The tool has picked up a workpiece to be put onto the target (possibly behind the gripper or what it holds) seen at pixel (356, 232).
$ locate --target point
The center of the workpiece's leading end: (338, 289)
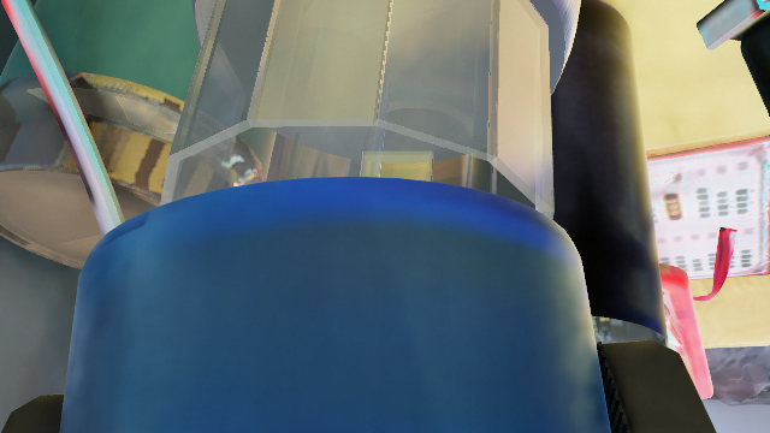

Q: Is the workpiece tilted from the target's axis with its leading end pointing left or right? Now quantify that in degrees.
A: 8.9° left
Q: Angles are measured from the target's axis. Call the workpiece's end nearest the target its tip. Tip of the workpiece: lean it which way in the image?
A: Right
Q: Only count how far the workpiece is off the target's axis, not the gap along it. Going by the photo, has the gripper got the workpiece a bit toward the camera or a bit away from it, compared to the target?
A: A bit toward the camera, 3.1 mm.
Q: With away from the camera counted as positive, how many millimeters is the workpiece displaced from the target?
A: -3.1 mm
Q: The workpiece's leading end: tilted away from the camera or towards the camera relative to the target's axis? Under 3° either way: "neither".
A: neither
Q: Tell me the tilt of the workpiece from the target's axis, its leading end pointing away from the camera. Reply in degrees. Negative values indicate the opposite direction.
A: -1.2
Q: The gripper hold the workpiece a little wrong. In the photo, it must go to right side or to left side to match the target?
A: Right side
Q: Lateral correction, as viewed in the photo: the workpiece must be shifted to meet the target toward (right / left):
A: Right
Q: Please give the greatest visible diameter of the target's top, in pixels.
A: 394
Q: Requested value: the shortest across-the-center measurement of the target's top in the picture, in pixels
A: 179
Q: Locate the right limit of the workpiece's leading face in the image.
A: (562, 285)
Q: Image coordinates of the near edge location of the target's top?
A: (373, 119)
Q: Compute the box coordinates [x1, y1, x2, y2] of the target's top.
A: [160, 117, 552, 300]
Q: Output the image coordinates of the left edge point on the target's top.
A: (162, 206)
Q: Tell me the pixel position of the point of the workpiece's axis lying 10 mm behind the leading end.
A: (340, 363)
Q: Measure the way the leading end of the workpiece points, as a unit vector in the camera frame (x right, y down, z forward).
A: [-0.06, -0.90, 0.43]
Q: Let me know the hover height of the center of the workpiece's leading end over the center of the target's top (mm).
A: 10.3
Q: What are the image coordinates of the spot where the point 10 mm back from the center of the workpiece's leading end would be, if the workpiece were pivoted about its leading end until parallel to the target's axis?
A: (328, 363)
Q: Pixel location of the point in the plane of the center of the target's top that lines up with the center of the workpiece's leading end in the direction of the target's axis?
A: (347, 221)
